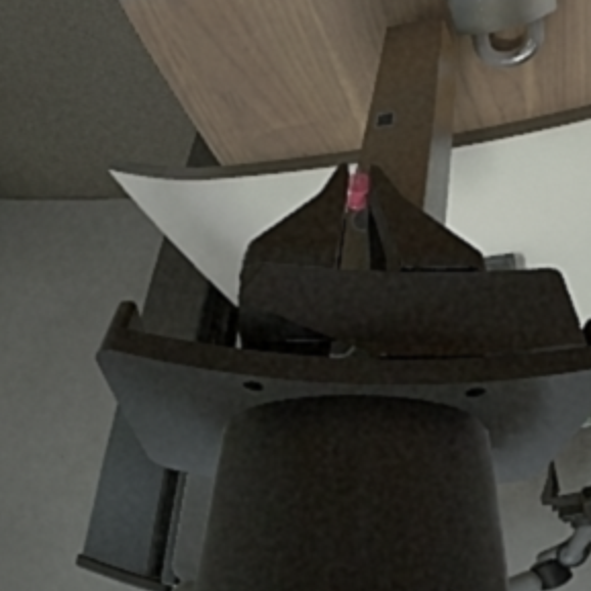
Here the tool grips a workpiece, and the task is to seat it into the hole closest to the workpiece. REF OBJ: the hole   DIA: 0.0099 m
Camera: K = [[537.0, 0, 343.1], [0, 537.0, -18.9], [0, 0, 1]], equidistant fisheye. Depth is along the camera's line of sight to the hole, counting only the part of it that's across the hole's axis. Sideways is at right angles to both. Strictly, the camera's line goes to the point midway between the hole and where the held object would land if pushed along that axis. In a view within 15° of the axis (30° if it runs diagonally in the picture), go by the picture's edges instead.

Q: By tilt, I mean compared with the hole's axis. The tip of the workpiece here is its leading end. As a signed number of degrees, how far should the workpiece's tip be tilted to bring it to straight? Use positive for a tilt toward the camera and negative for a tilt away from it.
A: +15°
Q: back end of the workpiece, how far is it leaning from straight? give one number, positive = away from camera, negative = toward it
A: -15°
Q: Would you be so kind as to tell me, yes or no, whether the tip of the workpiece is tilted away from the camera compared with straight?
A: Yes
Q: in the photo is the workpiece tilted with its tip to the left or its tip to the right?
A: left
